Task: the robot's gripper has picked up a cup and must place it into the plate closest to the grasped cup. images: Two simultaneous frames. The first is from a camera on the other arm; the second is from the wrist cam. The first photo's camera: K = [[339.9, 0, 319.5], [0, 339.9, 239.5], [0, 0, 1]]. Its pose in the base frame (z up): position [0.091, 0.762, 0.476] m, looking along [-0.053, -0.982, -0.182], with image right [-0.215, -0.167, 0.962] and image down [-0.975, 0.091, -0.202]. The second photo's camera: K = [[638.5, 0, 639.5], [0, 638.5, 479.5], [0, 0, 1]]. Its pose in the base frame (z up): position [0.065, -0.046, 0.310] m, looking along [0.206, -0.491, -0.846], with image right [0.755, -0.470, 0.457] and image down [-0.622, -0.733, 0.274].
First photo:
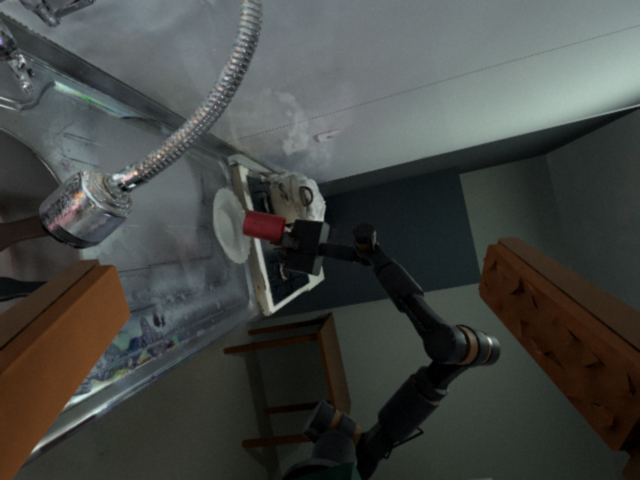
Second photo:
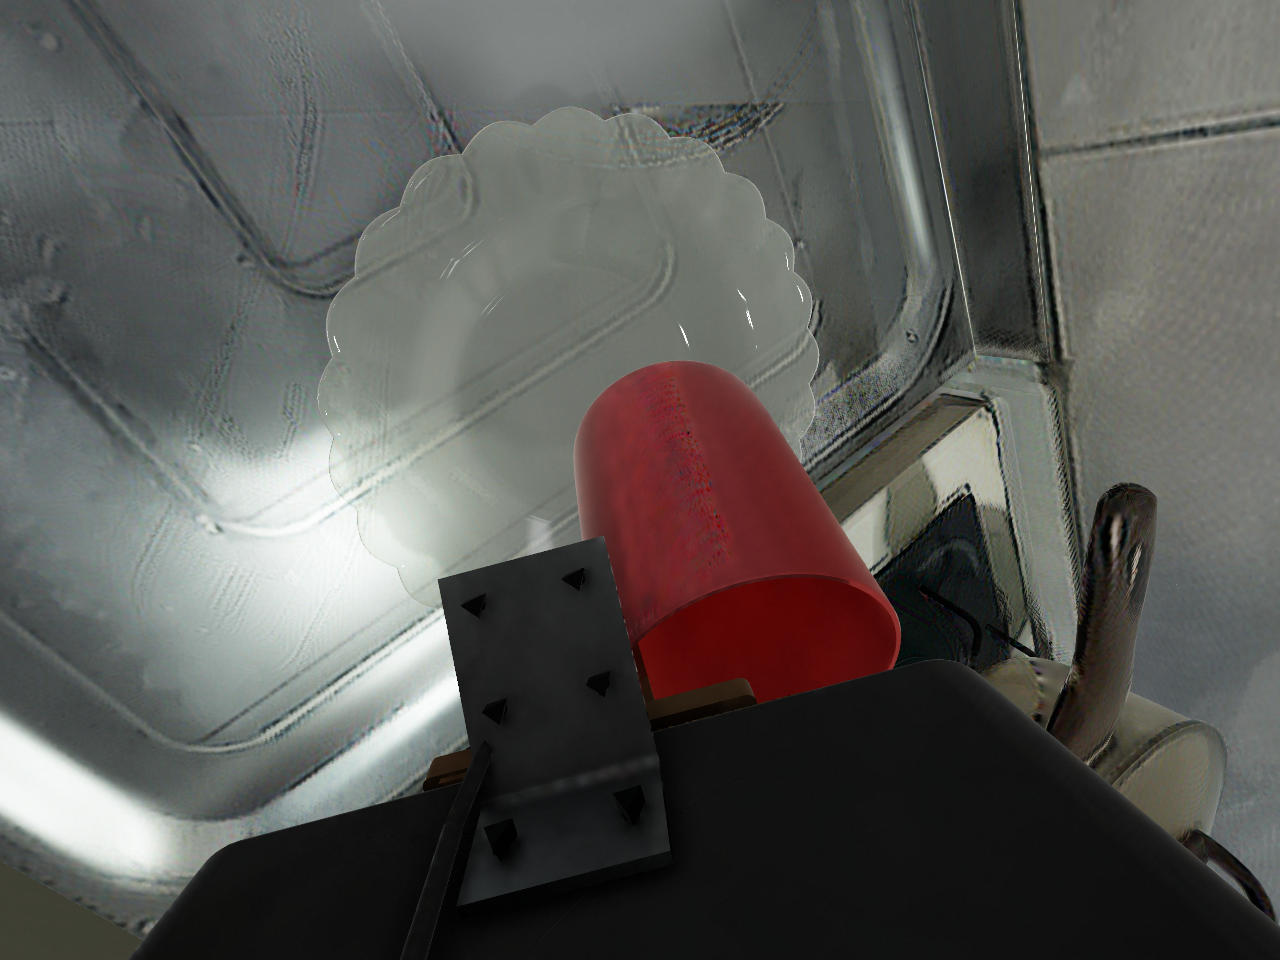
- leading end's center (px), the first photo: (246, 222)
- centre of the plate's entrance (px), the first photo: (233, 225)
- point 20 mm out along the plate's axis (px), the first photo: (240, 224)
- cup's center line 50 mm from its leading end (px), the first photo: (263, 226)
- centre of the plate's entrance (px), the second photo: (613, 407)
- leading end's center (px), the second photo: (670, 445)
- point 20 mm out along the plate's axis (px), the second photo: (635, 416)
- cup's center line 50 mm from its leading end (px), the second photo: (703, 533)
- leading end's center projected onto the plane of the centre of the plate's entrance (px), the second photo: (630, 427)
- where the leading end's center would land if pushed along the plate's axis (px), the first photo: (235, 225)

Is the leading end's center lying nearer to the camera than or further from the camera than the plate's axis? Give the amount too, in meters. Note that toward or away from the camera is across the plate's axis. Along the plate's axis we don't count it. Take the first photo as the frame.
further, 0.012 m

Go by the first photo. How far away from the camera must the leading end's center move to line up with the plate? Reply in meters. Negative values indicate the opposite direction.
-0.012

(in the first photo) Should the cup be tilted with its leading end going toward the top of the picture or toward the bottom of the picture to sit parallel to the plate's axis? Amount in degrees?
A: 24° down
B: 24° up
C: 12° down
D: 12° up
A

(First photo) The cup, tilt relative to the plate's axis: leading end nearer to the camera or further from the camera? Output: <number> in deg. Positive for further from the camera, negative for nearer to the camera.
-8

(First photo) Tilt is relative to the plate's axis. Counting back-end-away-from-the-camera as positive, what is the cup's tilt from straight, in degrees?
8 degrees
